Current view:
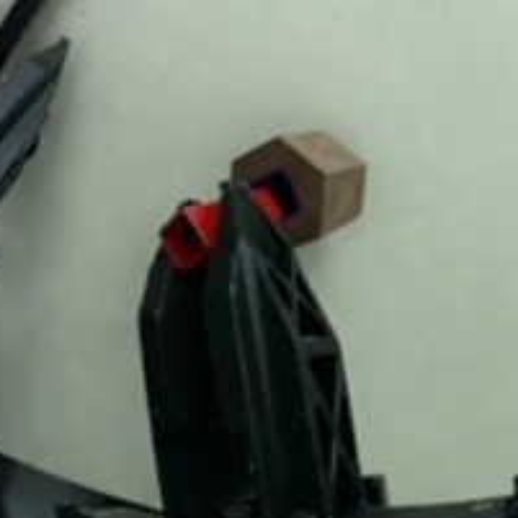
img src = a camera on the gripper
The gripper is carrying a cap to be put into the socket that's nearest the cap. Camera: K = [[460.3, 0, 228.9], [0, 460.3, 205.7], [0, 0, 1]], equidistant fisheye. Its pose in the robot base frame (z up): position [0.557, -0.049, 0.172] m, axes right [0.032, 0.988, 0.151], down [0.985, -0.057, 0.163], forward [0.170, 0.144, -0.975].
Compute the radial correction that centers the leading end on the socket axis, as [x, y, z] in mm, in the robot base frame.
[-2.6, -0.4, -0.4]
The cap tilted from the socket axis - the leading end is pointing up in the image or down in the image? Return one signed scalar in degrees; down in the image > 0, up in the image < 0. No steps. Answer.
-1
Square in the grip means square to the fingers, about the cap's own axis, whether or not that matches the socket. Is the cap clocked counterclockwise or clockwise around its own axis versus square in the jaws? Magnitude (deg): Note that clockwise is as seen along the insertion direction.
Counterclockwise, 12°
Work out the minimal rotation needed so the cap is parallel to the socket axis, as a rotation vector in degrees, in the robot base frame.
[1, -1, 0]
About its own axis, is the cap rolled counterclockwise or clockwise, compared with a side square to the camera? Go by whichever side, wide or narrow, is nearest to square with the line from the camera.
Counterclockwise
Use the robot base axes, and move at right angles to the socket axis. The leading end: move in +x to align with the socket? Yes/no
No
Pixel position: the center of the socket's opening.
[273, 197]
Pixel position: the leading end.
[263, 211]
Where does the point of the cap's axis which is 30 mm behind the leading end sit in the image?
[196, 235]
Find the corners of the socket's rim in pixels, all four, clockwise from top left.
[249, 185], [282, 169], [299, 210], [265, 225]
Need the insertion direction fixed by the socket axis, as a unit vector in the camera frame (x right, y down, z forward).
[0.56, -0.16, 0.81]
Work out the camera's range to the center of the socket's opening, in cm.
13.2 cm
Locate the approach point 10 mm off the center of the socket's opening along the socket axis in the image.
[255, 203]
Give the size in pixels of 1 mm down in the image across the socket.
3.5
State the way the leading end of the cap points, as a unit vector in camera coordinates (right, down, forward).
[0.55, -0.17, 0.81]
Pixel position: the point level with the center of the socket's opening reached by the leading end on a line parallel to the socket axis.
[275, 206]
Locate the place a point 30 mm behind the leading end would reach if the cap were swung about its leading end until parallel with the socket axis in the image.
[194, 233]
